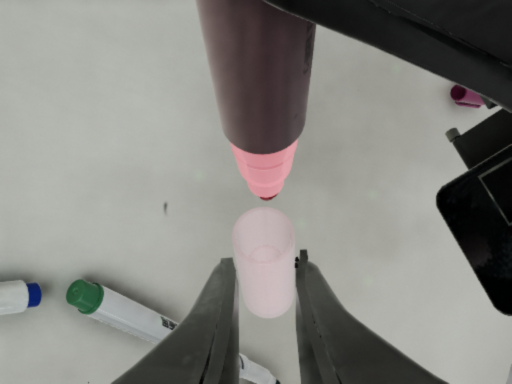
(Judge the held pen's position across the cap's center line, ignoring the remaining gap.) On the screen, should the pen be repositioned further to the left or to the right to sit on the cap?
It should be repositioned further to the left.
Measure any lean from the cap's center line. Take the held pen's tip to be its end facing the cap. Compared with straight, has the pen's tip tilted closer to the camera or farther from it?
Farther from the camera.
